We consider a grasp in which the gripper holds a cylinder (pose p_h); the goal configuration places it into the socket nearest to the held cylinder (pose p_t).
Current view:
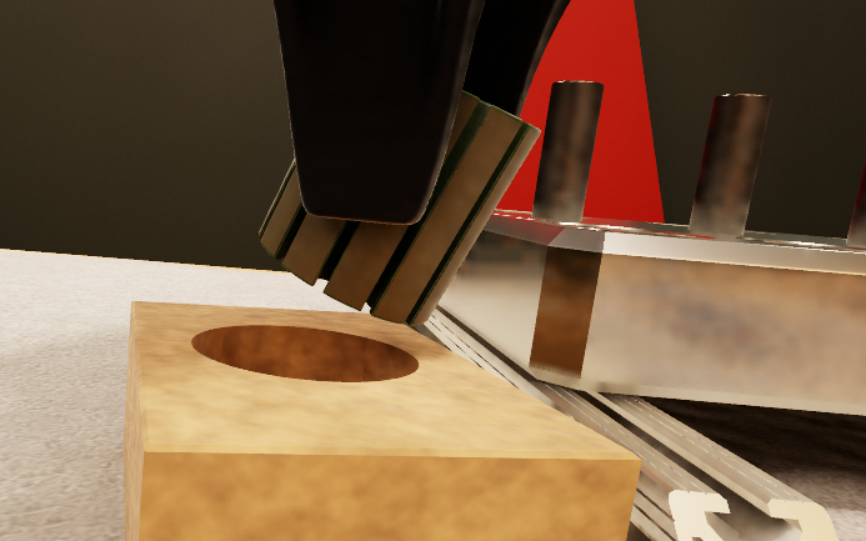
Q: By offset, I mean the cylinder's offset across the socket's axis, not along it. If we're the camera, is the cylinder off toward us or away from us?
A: away from us
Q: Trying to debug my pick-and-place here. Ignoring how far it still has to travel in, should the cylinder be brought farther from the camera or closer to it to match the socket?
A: Closer
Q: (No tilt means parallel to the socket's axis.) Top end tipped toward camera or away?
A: toward
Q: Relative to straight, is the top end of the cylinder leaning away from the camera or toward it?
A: It leans 9.5 degrees toward the camera.
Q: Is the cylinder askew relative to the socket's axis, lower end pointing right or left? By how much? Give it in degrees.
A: Left, 21.1 degrees
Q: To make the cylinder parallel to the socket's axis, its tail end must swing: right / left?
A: Left
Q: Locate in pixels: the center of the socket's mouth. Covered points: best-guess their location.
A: [303, 349]
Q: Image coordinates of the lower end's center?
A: [343, 274]
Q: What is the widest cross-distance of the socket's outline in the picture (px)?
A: 229 px
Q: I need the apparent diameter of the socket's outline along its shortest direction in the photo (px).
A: 52 px
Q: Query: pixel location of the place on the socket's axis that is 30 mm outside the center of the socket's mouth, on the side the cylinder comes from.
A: [319, 196]
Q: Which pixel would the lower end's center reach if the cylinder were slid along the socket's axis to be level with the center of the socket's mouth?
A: [336, 337]
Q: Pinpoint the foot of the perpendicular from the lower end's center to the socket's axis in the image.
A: [311, 279]
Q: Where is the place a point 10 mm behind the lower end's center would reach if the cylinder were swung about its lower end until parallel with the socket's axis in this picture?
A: [348, 226]
